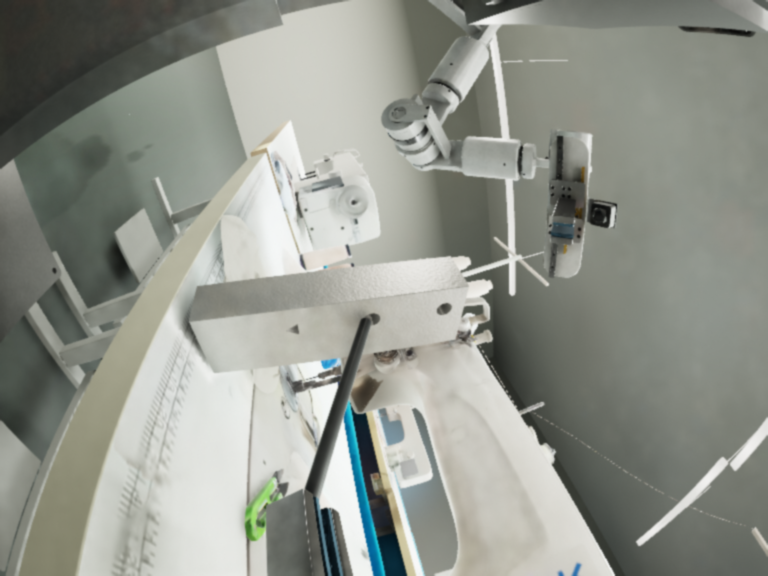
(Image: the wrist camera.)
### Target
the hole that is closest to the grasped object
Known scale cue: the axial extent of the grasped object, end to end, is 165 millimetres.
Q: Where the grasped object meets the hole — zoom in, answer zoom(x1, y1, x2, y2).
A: zoom(310, 260, 410, 360)
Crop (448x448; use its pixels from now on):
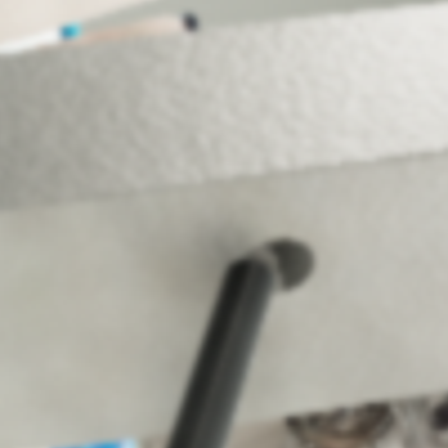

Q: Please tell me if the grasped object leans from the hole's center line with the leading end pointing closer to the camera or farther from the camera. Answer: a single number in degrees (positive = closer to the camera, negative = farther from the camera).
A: -11

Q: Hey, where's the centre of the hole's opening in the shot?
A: (276, 267)

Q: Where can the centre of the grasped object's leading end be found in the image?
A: (250, 279)

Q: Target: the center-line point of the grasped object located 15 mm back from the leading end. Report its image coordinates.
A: (226, 352)

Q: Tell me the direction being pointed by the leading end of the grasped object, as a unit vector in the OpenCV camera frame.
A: [0.16, -0.56, 0.81]

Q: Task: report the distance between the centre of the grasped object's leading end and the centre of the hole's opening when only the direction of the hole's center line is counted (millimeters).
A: 2.3

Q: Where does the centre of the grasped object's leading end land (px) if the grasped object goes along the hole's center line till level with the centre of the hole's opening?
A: (246, 267)

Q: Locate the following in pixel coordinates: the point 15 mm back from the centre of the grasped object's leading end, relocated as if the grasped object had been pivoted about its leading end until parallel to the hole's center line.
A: (272, 360)

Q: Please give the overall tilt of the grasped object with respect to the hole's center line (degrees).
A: 24
